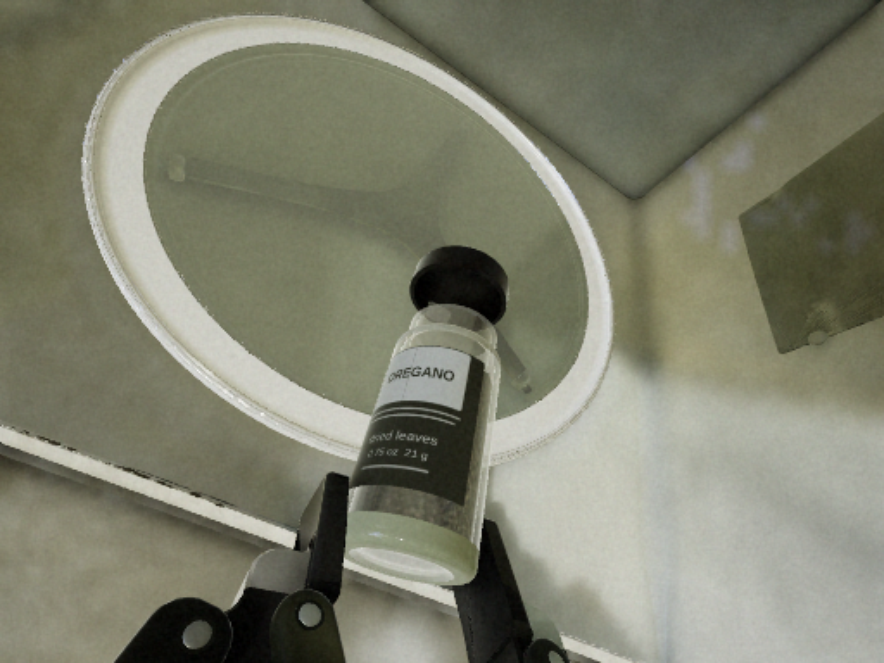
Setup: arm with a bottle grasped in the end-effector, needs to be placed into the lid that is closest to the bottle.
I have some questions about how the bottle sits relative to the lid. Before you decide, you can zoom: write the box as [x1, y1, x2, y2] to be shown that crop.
[190, 120, 720, 650]
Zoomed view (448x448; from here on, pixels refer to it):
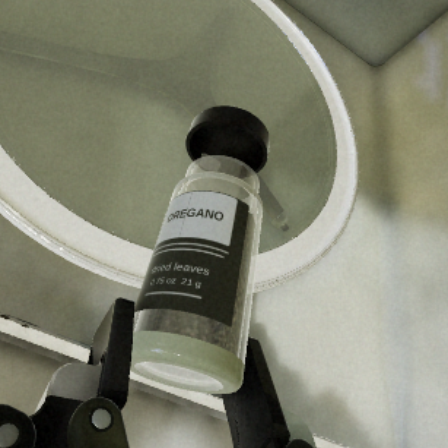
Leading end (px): (222, 181)
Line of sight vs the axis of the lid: 47 degrees
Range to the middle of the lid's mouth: 18.9 cm
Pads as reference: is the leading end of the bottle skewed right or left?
Right
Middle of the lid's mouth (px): (225, 152)
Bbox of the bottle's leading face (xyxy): [186, 155, 259, 204]
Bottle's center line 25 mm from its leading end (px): (213, 222)
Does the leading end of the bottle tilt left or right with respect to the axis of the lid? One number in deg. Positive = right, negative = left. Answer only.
-1
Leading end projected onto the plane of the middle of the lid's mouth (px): (229, 155)
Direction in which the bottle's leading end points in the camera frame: [0.19, -0.74, 0.64]
